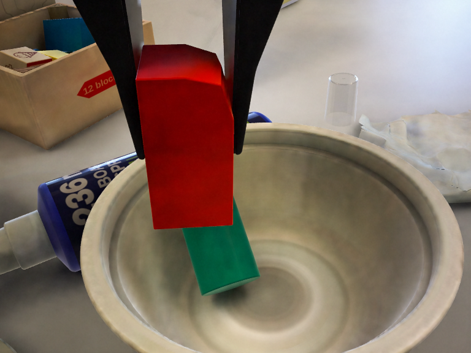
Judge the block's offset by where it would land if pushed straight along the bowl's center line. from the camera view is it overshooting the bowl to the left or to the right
to the left

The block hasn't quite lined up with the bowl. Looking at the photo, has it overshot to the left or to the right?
It has overshot to the left.

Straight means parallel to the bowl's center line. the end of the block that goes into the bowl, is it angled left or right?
left

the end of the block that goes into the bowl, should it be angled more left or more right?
right

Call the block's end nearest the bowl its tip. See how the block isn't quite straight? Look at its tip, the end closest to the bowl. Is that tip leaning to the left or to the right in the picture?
Left

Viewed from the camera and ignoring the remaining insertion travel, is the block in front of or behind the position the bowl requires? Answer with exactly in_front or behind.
in_front
